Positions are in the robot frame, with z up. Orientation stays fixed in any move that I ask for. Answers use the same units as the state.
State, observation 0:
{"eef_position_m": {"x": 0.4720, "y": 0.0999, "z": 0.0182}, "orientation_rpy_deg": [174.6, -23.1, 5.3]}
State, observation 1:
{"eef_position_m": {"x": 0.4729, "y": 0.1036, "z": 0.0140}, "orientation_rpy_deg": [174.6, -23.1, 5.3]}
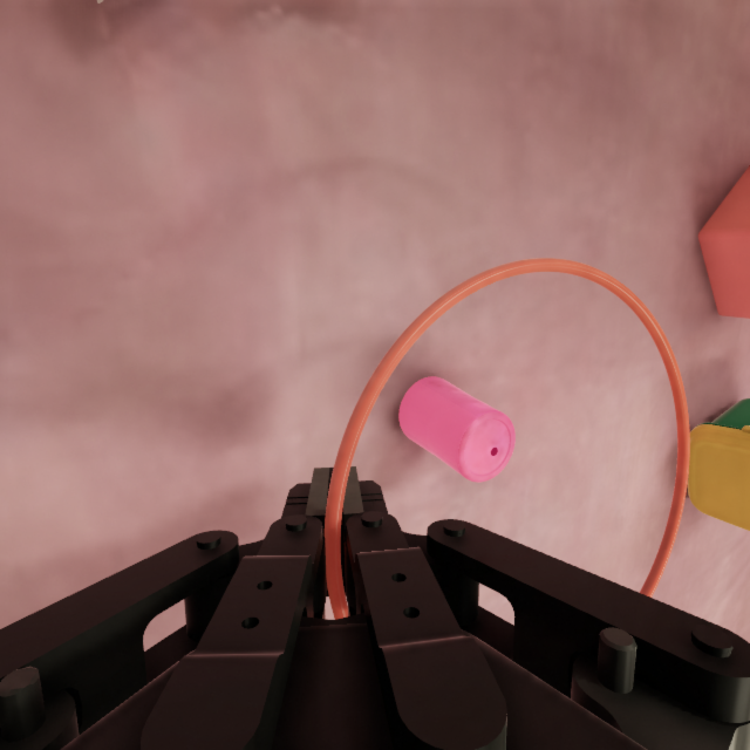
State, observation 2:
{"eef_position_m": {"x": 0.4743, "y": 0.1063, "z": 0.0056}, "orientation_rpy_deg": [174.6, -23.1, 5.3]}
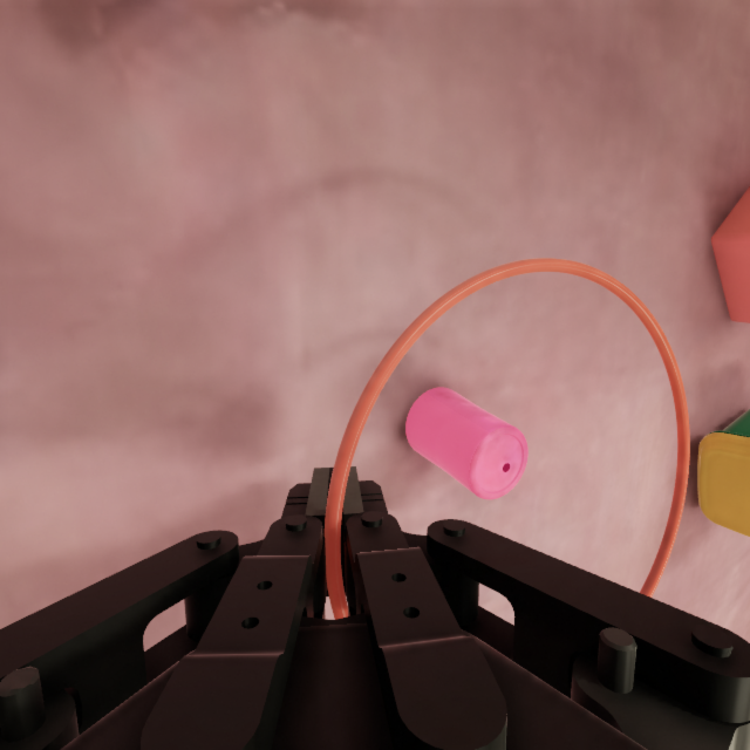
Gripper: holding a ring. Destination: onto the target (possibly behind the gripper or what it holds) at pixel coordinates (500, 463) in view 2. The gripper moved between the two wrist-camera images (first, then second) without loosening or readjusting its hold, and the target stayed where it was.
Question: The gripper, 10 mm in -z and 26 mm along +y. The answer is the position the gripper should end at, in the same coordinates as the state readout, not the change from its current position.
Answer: {"x": 0.4743, "y": 0.1323, "z": -0.0044}

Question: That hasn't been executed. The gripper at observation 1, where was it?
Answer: {"x": 0.4729, "y": 0.1036, "z": 0.0140}
